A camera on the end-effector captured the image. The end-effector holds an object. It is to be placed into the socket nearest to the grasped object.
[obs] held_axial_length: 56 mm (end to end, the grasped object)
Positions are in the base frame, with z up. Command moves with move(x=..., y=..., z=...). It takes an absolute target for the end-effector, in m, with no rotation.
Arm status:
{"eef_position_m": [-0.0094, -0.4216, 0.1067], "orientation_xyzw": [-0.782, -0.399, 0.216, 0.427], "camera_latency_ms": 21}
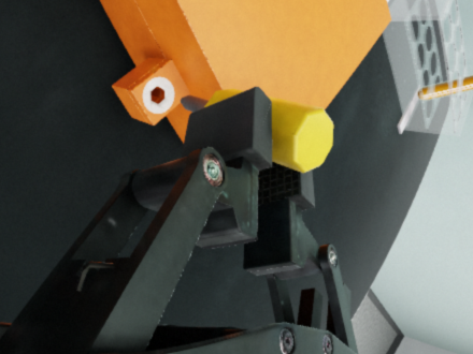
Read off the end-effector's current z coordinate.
0.1067

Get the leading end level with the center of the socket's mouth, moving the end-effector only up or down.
move(x=-0.0094, y=-0.4216, z=0.0790)

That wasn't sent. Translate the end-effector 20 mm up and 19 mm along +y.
move(x=-0.0094, y=-0.4026, z=0.1267)
